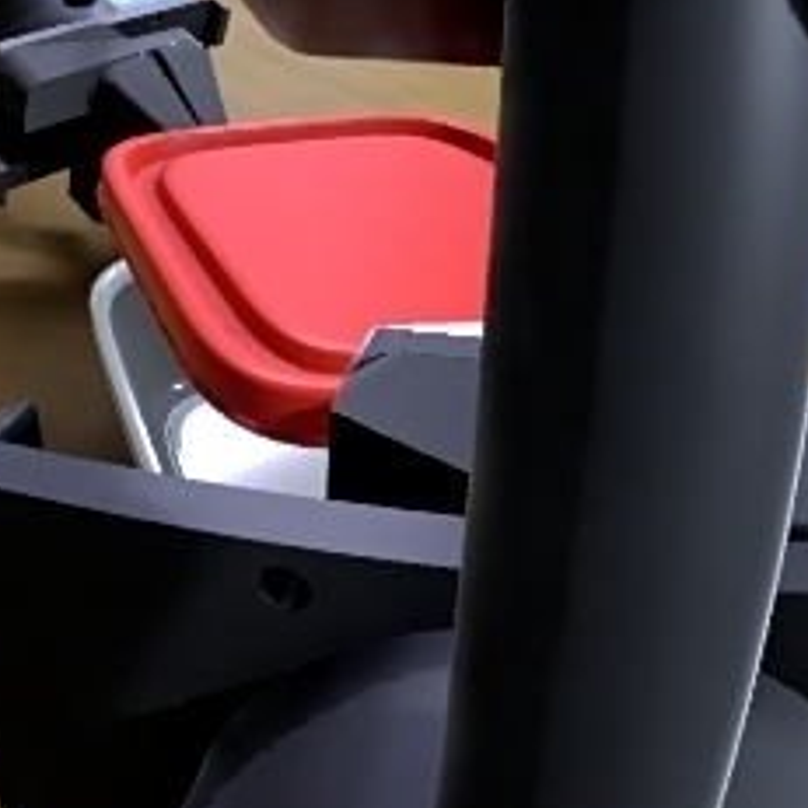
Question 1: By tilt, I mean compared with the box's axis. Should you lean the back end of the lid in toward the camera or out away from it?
toward
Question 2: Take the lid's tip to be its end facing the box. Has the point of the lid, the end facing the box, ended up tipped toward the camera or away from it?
Toward the camera
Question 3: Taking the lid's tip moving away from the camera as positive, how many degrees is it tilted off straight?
-10°
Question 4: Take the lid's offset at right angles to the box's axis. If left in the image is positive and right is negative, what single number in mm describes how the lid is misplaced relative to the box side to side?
-7.0 mm
